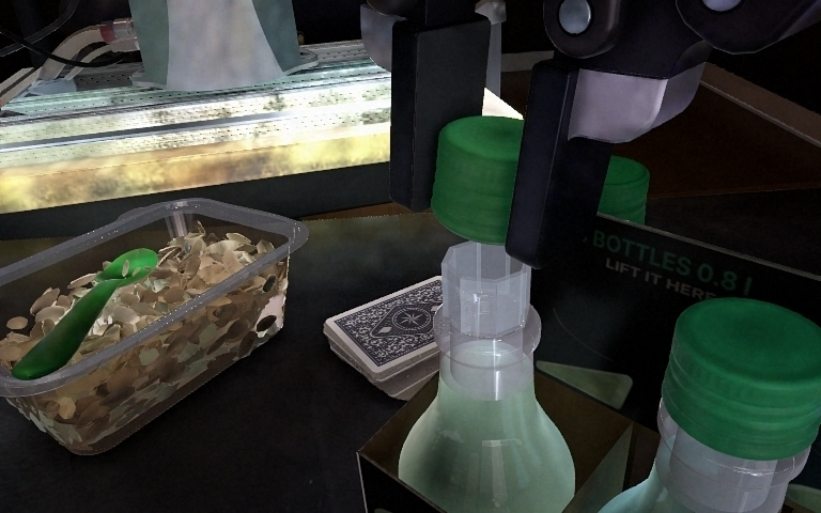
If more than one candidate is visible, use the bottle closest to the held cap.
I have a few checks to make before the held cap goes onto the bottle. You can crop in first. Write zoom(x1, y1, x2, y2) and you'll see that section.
zoom(300, 50, 610, 360)
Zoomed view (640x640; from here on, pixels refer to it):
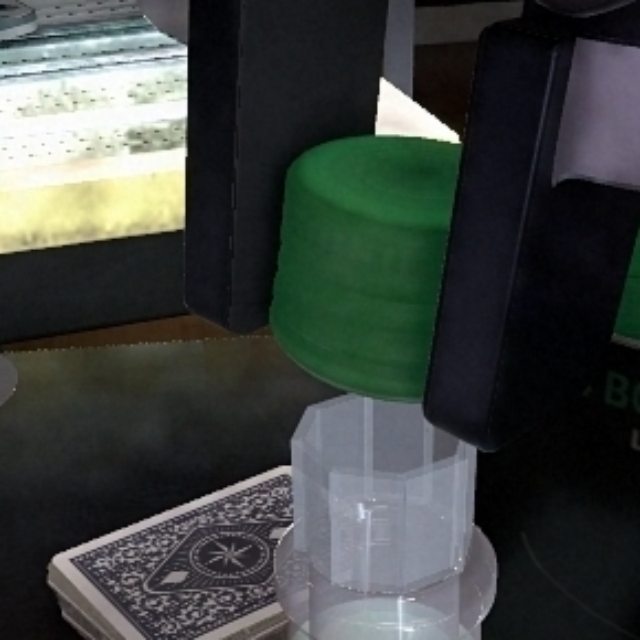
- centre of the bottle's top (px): [385, 432]
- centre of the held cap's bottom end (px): [394, 345]
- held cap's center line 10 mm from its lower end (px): [408, 254]
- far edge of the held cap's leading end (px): [395, 291]
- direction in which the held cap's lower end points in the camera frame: [-0.06, 0.84, 0.53]
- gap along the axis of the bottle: 11.9 mm
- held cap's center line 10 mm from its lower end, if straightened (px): [395, 252]
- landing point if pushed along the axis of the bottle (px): [393, 447]
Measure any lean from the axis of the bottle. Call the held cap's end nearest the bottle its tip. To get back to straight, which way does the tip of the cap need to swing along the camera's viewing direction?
Toward the camera
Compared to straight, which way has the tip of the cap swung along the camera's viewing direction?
Away from the camera
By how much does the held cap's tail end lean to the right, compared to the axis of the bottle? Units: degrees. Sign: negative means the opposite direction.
+7
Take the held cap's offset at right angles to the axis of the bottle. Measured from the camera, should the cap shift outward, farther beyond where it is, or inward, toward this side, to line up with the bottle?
Outward
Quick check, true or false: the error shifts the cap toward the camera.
True
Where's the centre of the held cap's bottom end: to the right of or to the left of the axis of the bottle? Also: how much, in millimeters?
0.9 mm right
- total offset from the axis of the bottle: 3.4 mm
